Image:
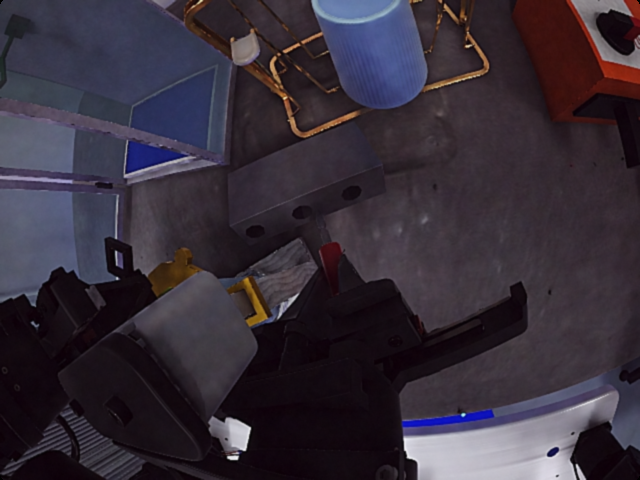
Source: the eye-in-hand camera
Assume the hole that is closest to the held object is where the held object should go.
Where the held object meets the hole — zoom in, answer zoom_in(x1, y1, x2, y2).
zoom_in(270, 170, 380, 280)
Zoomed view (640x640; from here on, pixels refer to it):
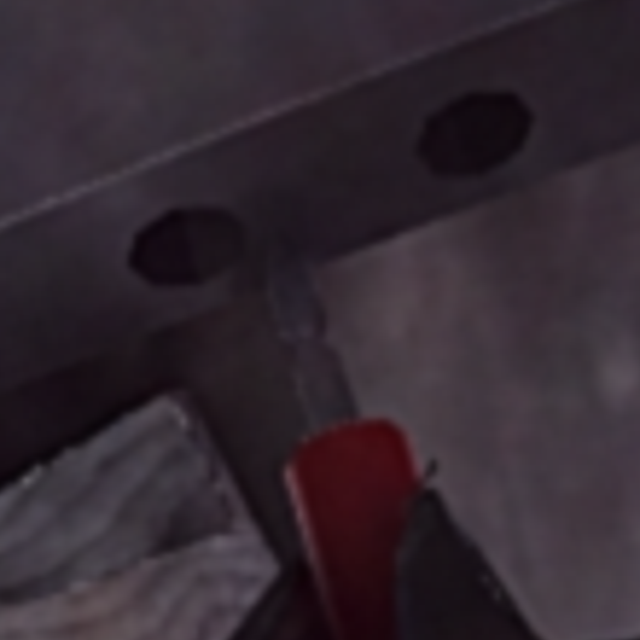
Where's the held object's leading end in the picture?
[276, 234]
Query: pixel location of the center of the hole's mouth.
[188, 247]
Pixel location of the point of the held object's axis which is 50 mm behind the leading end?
[387, 584]
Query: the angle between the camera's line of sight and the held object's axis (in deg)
56 deg
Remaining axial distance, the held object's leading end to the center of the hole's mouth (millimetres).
2.6 mm
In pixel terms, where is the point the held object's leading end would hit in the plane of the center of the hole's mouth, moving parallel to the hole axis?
[271, 219]
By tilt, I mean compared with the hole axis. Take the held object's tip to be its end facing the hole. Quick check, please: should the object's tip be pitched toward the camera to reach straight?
No
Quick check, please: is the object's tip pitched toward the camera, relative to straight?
Yes
